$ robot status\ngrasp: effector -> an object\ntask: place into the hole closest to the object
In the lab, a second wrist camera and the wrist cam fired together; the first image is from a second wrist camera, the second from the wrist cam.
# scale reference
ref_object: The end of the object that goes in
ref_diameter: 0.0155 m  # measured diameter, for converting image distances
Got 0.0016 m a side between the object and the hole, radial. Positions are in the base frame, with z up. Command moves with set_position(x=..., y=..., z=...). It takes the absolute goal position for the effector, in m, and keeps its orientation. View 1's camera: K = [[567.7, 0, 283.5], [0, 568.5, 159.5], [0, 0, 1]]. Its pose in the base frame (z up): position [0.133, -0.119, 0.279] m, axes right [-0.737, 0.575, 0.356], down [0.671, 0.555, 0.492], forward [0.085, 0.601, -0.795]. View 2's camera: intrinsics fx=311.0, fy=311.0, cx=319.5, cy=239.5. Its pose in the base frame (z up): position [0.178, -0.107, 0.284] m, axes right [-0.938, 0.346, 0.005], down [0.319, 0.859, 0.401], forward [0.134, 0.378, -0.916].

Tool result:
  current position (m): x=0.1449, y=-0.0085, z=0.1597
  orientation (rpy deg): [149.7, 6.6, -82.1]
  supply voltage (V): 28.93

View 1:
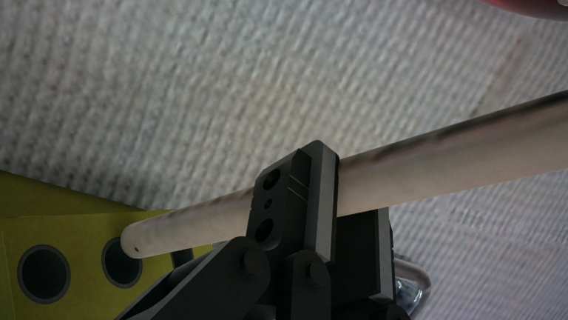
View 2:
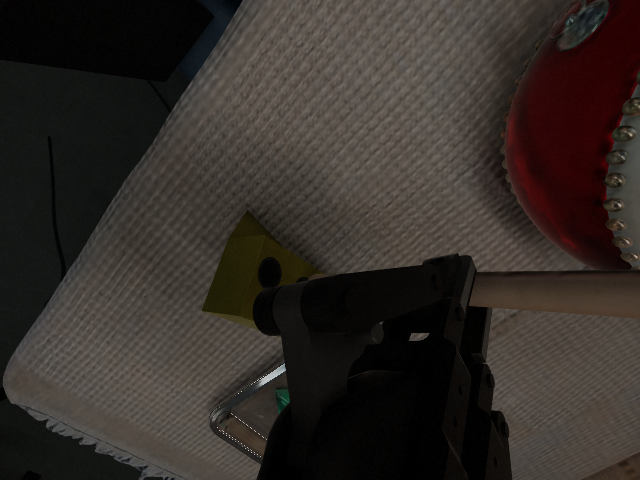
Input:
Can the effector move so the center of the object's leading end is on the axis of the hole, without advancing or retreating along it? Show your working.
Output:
Now at x=0.1449, y=-0.0085, z=0.1597
Move by x=0.0050, y=-0.0001, z=0.0080
x: 0.1449 + 0.0050 = 0.1499
y: -0.0085 - 0.0001 = -0.0086
z: 0.1597 + 0.0080 = 0.1677
Answer: set_position(x=0.1499, y=-0.0086, z=0.1677)
